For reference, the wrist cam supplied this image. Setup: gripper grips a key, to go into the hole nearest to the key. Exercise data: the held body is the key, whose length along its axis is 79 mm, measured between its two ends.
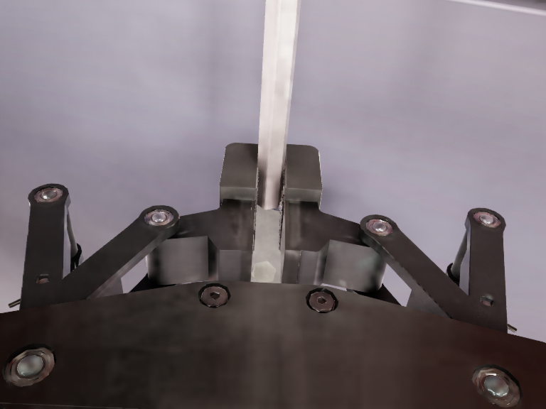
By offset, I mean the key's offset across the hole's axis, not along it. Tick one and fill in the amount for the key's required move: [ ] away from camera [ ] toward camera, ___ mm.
Toward camera, 3.9 mm
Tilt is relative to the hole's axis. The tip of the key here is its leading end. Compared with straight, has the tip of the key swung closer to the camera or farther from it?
closer
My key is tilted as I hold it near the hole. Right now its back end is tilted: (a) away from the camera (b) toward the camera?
a
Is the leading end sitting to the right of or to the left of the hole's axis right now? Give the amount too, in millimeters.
0.3 mm left
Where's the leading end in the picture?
(268, 202)
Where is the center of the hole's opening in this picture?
(263, 272)
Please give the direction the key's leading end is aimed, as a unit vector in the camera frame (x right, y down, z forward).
[-0.06, 0.71, 0.70]
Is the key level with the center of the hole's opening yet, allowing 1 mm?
no
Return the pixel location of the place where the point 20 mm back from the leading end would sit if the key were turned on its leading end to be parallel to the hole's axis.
(272, 152)
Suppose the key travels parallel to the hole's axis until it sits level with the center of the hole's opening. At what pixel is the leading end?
(263, 259)
